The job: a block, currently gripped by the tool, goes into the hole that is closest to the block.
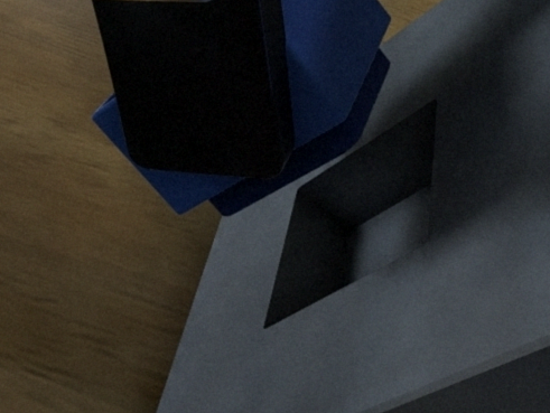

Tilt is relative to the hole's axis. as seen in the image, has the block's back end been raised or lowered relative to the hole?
it's been raised.
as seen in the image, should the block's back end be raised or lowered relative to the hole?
it should be lowered.
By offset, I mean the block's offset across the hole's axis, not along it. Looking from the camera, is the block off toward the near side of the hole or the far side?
Near side
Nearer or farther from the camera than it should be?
nearer
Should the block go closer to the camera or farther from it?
Farther
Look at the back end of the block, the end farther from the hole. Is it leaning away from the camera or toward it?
Away
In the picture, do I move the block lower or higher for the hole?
Move it lower in the picture.
